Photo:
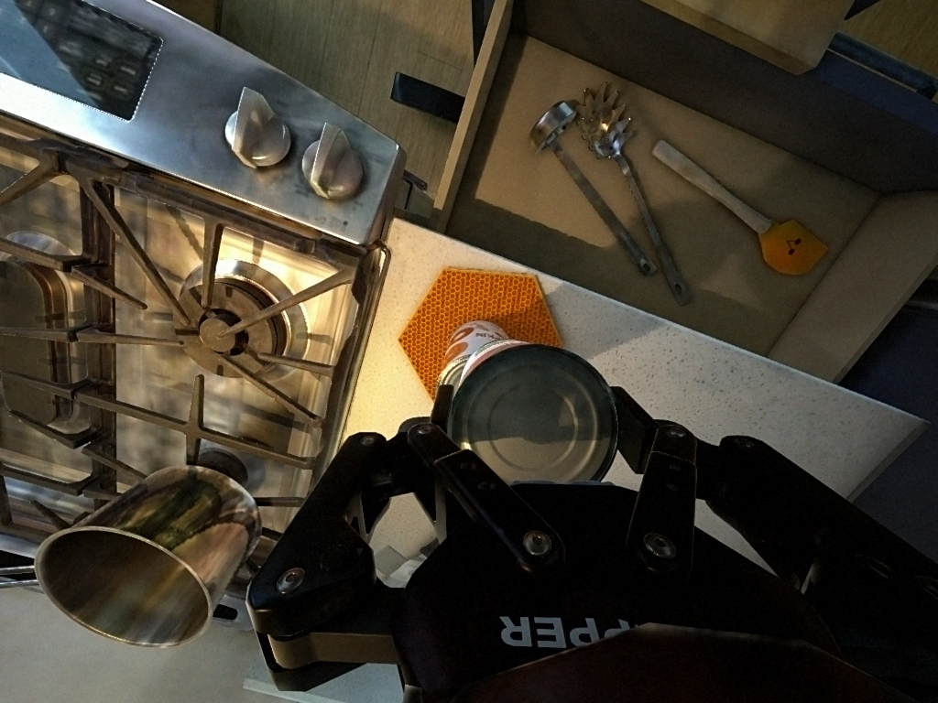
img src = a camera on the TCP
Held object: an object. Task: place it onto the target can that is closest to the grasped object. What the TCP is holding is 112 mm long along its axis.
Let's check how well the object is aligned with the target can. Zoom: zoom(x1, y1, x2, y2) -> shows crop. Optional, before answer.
zoom(330, 230, 710, 610)
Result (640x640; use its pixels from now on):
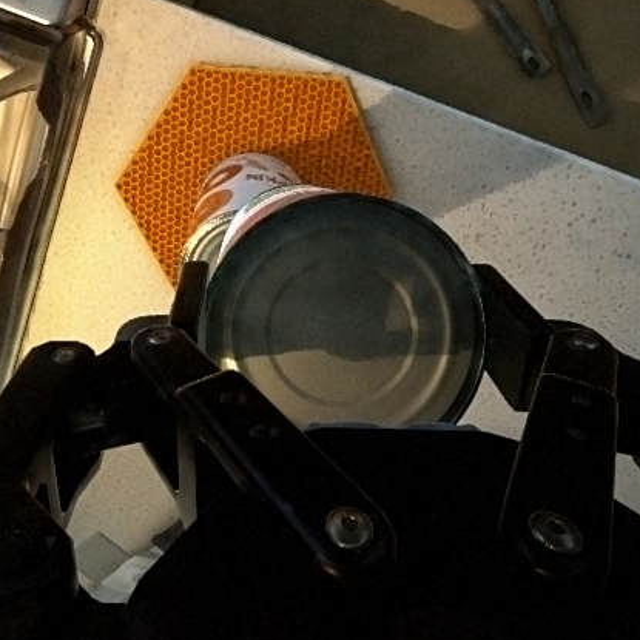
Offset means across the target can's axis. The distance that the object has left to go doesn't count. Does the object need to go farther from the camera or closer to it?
Farther from the camera, by 12.8 mm.
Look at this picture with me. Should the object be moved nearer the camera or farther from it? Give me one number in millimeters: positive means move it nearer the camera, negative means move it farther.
-12.8 mm
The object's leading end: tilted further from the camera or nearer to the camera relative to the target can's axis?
further
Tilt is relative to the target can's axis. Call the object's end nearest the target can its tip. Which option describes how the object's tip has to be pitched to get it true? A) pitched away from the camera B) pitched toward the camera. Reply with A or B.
B
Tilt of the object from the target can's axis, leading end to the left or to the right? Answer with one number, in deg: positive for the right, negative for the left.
-2
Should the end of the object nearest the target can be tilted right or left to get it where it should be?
right
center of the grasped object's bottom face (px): (299, 264)
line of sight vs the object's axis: 11 degrees
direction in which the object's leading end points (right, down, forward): [0.01, -0.06, 1.00]
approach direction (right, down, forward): [0.03, -0.34, 0.94]
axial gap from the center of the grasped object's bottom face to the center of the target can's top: 12.9 mm
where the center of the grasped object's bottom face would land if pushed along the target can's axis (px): (297, 253)
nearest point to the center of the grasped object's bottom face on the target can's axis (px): (251, 292)
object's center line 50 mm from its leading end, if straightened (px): (309, 322)
